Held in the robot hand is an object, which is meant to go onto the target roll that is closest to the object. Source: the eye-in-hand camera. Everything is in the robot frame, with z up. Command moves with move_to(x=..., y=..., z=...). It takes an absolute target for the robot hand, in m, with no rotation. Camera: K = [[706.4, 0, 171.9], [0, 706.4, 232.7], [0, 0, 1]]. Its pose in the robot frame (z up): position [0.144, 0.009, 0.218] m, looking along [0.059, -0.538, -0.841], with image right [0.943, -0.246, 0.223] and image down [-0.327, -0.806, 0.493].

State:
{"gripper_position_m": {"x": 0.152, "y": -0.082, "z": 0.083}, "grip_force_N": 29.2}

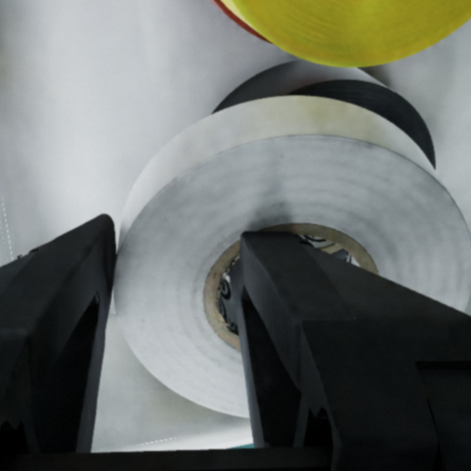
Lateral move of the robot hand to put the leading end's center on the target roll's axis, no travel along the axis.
move_to(x=0.172, y=-0.090, z=0.083)
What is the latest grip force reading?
29.2 N
